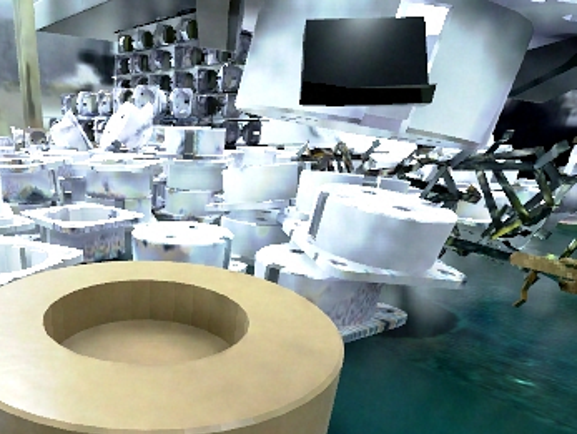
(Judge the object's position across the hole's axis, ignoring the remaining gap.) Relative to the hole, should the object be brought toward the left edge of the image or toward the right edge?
It should be brought toward the left edge.
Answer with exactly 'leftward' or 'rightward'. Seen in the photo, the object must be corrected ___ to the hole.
leftward
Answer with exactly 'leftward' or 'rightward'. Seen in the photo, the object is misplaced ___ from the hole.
rightward
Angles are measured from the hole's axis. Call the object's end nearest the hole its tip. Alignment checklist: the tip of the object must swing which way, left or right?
right
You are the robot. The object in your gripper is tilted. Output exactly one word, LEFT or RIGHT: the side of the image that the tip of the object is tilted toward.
LEFT
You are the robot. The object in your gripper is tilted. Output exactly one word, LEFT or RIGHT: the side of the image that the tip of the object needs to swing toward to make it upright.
RIGHT
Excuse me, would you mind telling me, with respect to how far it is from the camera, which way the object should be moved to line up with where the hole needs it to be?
Nearer the camera
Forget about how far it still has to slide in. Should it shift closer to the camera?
Yes
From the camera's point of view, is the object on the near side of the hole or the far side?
The far side.
